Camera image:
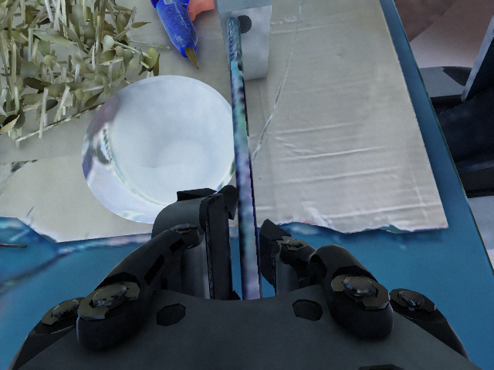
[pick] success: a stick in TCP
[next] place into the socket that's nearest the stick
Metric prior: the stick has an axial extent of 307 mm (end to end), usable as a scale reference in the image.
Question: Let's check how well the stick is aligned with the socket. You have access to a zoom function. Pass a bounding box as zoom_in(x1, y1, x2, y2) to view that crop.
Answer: zoom_in(180, 0, 280, 100)
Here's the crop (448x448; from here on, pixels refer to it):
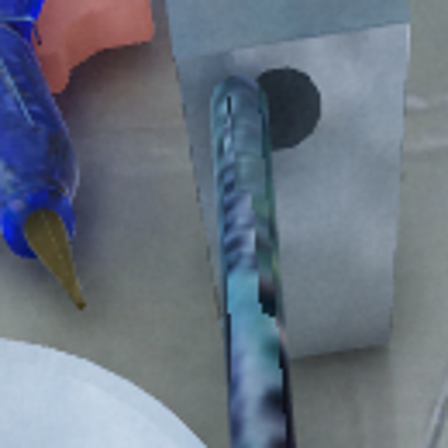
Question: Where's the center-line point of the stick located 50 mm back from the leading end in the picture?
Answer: (254, 332)
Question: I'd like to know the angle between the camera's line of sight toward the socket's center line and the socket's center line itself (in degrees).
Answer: 39°
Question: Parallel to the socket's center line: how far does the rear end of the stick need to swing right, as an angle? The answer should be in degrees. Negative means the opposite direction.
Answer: 3
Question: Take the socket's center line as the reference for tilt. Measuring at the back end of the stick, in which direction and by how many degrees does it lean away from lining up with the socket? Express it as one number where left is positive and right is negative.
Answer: +3°
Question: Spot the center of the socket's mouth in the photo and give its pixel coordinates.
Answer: (280, 110)
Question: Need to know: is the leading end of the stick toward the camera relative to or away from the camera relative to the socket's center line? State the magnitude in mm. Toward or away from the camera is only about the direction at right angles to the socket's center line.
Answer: Toward, 3 mm
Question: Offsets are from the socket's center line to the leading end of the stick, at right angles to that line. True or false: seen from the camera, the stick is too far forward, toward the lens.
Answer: True
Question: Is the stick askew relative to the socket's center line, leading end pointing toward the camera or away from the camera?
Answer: Away
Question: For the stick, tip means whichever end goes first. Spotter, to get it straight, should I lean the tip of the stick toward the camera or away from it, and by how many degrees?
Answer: Toward the camera, 3°
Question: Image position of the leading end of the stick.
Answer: (239, 105)
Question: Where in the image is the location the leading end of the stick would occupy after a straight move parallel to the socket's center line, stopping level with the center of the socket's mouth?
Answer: (238, 102)
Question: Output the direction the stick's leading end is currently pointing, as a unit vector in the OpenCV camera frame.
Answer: [-0.07, -0.96, 0.28]
